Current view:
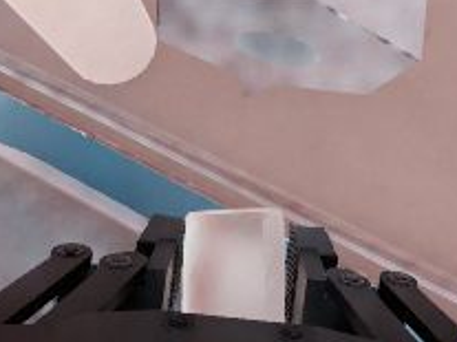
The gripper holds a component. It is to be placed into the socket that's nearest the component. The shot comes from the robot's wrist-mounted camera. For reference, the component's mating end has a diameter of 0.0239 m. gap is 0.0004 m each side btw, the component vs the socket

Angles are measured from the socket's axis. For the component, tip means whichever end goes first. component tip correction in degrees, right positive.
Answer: 14
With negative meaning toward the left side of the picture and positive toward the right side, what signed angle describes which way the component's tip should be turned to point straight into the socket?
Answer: +14°
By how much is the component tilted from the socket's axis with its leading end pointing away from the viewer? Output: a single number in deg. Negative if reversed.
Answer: -5
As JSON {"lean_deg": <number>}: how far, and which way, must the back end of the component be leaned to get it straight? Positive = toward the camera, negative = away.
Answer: {"lean_deg": 5}
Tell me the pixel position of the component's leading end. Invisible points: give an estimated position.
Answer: (233, 211)
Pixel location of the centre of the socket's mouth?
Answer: (276, 50)
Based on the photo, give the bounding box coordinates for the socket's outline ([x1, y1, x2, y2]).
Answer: [231, 31, 321, 66]
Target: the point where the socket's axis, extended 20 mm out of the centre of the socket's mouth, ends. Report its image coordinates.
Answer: (260, 122)
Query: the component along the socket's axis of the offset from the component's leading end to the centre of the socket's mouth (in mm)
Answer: 41.9 mm
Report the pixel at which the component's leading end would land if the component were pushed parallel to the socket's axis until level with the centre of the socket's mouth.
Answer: (269, 51)
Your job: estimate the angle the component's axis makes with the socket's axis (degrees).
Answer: 15 deg
